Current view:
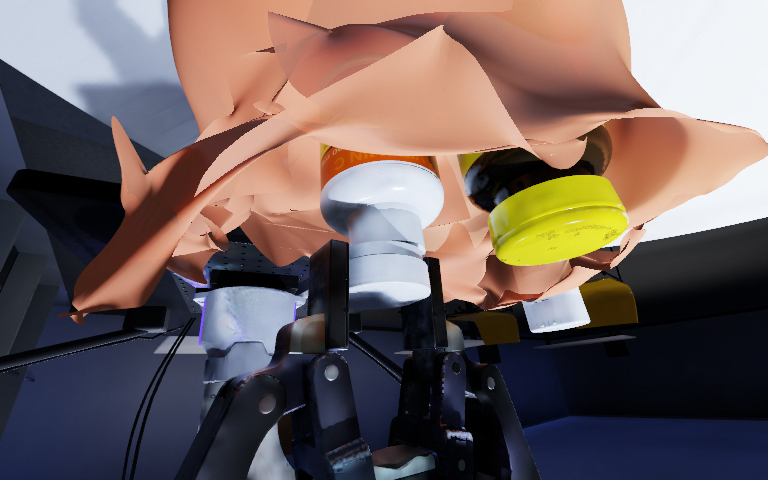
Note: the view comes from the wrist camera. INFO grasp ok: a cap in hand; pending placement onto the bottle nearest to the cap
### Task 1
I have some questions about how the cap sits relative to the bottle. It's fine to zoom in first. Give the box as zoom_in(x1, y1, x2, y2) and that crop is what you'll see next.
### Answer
zoom_in(290, 200, 450, 360)
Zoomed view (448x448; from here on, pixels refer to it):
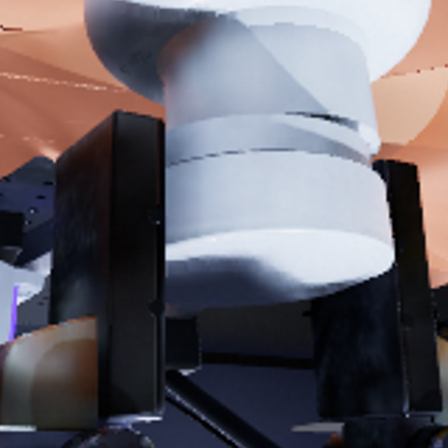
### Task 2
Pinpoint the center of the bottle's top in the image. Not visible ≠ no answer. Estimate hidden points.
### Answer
(274, 157)
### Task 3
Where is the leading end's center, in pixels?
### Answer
(246, 166)
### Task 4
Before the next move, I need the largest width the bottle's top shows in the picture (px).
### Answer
213
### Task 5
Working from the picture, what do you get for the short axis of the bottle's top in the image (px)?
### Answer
77
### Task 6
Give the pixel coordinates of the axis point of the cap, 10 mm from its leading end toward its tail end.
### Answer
(251, 230)
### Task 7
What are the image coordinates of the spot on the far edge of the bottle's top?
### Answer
(276, 192)
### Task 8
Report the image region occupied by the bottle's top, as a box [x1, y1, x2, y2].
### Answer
[167, 113, 379, 193]
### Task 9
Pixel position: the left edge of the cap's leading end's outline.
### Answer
(124, 176)
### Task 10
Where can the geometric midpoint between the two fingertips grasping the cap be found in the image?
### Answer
(245, 152)
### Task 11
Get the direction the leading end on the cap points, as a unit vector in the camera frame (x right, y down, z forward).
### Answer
[-0.08, -0.90, 0.42]
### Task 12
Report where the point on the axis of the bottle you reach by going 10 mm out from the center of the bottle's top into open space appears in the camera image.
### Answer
(281, 220)
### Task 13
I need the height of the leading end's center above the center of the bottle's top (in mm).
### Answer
1.7
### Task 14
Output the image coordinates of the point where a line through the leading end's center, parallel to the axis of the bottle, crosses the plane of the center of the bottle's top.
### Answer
(246, 155)
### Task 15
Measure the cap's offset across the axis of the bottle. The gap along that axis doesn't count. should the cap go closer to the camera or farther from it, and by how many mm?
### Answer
farther from the camera, 1.9 mm
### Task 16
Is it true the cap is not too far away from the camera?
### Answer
Yes
